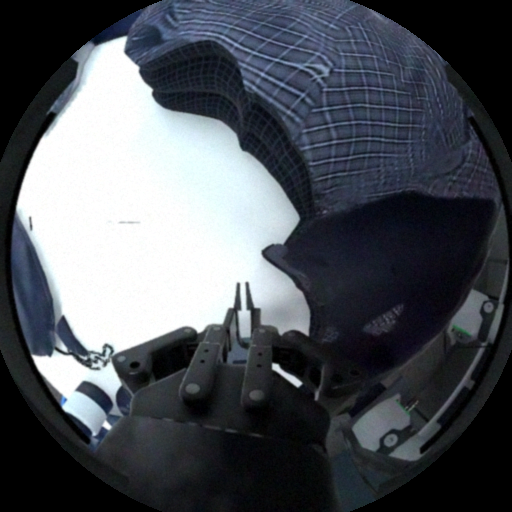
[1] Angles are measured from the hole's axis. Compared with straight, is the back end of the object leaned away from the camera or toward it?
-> Toward the camera

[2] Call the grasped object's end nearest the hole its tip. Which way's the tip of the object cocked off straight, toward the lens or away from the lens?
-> Away

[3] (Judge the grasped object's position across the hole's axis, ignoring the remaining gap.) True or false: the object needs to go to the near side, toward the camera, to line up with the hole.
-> False

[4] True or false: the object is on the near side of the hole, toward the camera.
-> True

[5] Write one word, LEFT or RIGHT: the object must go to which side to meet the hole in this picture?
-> LEFT

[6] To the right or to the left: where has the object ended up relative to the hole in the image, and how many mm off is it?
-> To the right, 4.6 mm

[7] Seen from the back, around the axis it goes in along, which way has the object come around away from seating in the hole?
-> Clockwise

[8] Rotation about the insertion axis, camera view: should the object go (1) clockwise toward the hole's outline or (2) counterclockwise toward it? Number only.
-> 2

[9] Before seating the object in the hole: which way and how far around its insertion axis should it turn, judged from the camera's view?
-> counterclockwise 10.6°
